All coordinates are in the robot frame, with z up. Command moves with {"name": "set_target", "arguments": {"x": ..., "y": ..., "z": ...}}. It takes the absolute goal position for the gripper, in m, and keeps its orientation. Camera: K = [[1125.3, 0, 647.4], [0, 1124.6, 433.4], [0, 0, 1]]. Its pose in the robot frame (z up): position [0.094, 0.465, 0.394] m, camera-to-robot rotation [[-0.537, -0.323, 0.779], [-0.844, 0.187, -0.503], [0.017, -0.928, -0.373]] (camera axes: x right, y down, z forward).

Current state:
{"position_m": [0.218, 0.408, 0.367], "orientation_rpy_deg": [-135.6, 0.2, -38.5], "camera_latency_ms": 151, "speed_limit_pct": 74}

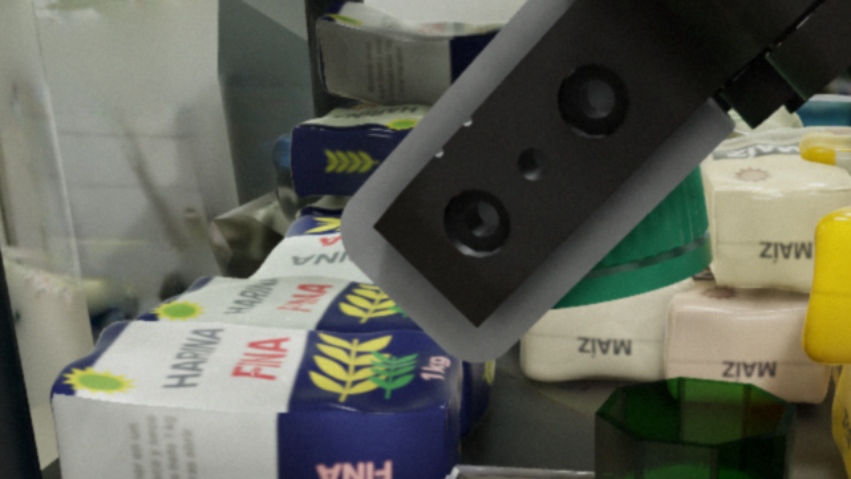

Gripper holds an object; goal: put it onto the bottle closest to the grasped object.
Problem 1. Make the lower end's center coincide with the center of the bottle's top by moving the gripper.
{"name": "set_target", "arguments": {"x": 0.210, "y": 0.396, "z": 0.350}}
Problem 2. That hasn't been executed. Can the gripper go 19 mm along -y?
{"name": "set_target", "arguments": {"x": 0.218, "y": 0.389, "z": 0.367}}
